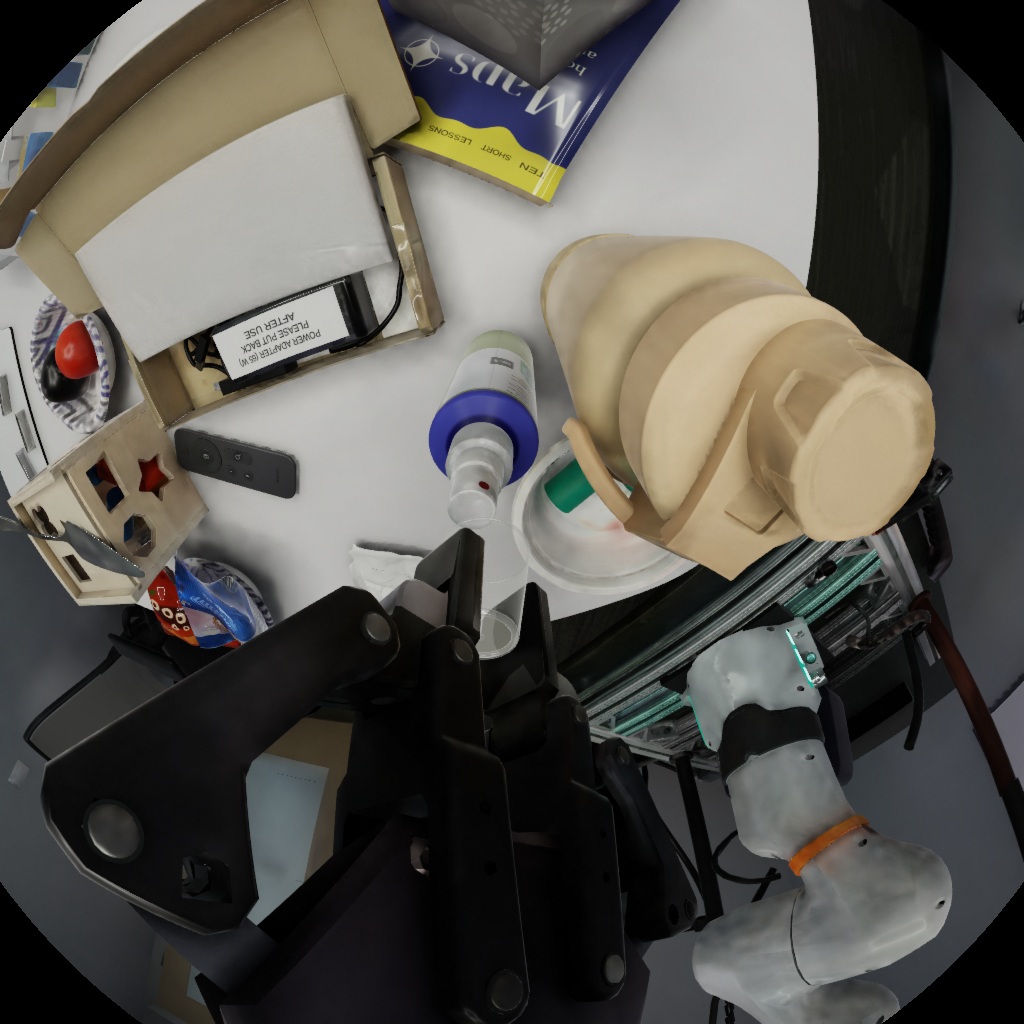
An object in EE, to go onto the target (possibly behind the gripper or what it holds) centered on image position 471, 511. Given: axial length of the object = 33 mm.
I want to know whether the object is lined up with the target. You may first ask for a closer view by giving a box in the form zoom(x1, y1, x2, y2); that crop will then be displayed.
zoom(400, 450, 590, 640)
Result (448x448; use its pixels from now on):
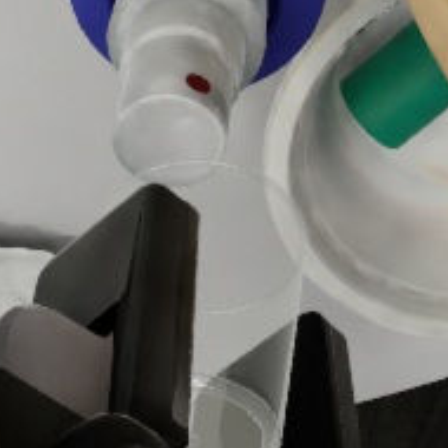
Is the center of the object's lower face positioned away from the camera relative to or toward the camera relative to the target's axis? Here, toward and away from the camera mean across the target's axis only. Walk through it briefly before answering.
Leading end at [203, 239], target at [168, 144]
Gap along the axis ≈ 23.8 mm
Pushed straight on, it lands at [213, 136]
Its miss has a component of 13.9 px toward the camera
Scale that way ≈ 5.42 px/mm
Offset = 13.9 / 5.42 = 2.6 mm
=> Toward
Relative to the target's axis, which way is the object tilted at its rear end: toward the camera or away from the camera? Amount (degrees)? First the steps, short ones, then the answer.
If it were straight, the object would be seen about 41° from end-on
It's seen about 42° from end-on
Its rear end leans 42 - 41 = 1° away from the camera, so its leading end points toward the camera
=> Away, 1°
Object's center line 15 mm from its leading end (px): [195, 322]
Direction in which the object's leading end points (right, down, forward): [0.02, -0.59, 0.80]
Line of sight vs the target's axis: 36°
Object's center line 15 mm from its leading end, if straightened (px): [195, 320]
